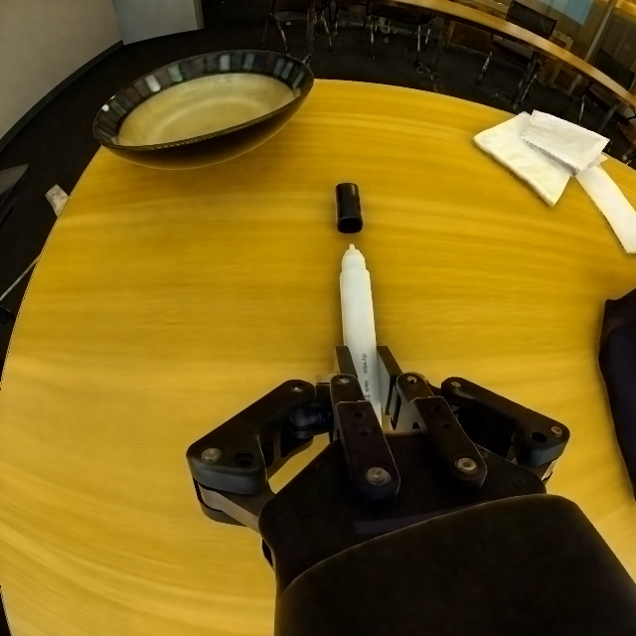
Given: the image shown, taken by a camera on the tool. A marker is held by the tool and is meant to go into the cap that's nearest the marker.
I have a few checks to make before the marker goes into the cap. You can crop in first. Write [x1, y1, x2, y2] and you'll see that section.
[320, 190, 420, 290]
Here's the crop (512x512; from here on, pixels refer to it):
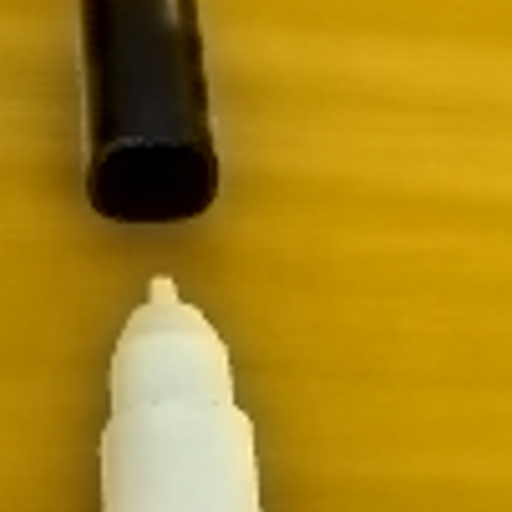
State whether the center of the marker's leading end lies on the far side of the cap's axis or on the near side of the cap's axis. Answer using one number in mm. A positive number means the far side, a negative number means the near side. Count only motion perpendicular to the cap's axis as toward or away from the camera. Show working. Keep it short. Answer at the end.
Leading end at [160, 280], cap at [152, 182]
Gap along the axis ≈ 15.6 mm
Pushed straight in, it lands at [152, 189]
Its miss has a component of 7.4 px to the far side
Scale that way ≈ 4.79 px/mm
Offset = 7.4 / 4.79 = 1.5 mm
=> 1.5
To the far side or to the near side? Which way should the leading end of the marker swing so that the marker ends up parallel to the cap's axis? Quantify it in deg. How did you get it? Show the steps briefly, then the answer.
If it were straight, the marker would be seen about 53° from end-on
It's seen about 52° from end-on
Its tail end leans 53 - 52 = 1° to the near side, so its leading end points to the far side
=> 1° to the near side
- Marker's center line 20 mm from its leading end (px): [172, 407]
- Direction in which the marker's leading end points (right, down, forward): [-0.02, -0.90, 0.43]
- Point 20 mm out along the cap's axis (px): [163, 300]
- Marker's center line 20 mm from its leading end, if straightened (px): [170, 409]
